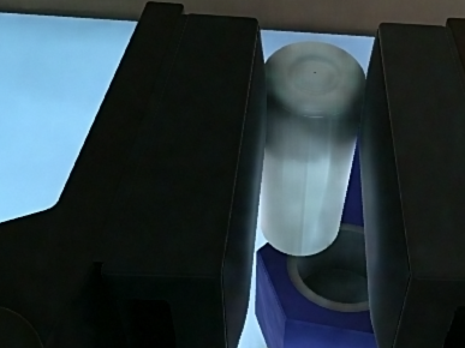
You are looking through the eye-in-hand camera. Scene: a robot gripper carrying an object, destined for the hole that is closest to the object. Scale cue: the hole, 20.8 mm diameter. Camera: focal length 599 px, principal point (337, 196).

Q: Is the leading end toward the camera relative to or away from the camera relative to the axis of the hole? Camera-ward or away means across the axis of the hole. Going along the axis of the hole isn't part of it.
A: toward
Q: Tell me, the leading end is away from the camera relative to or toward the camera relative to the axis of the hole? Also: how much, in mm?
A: toward, 4 mm
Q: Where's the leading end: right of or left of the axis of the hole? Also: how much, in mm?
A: left, 10 mm
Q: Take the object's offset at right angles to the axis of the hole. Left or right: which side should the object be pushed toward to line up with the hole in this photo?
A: right
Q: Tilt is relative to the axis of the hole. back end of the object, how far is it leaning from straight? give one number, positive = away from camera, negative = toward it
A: -13°
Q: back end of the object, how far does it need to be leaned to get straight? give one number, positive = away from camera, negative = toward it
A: +13°
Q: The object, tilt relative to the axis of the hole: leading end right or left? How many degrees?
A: left, 1°
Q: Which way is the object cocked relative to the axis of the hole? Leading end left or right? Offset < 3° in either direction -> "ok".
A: ok
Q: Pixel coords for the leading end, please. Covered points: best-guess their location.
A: (299, 222)
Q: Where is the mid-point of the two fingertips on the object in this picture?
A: (314, 78)
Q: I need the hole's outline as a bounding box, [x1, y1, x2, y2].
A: [296, 229, 393, 303]
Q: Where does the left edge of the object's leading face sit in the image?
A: (260, 216)
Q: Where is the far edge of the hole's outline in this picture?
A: (348, 230)
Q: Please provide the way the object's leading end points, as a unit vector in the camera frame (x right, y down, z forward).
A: [-0.10, 0.57, 0.82]
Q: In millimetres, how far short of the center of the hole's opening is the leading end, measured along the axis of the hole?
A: 15 mm
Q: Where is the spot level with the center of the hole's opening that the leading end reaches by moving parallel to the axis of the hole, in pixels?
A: (295, 272)
